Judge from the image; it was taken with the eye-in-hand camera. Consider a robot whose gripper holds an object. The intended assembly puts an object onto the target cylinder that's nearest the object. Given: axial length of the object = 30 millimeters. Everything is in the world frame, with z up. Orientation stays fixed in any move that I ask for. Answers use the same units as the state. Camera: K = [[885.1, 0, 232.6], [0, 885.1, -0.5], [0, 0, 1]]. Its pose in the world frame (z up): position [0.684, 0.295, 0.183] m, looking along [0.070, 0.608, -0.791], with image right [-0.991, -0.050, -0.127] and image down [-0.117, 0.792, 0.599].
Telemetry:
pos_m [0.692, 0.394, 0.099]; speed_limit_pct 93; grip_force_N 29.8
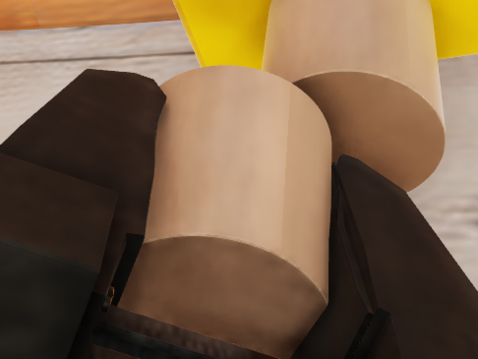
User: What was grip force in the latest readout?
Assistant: 29.8 N
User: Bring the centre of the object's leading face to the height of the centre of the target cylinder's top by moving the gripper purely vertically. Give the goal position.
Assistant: [0.692, 0.394, 0.095]
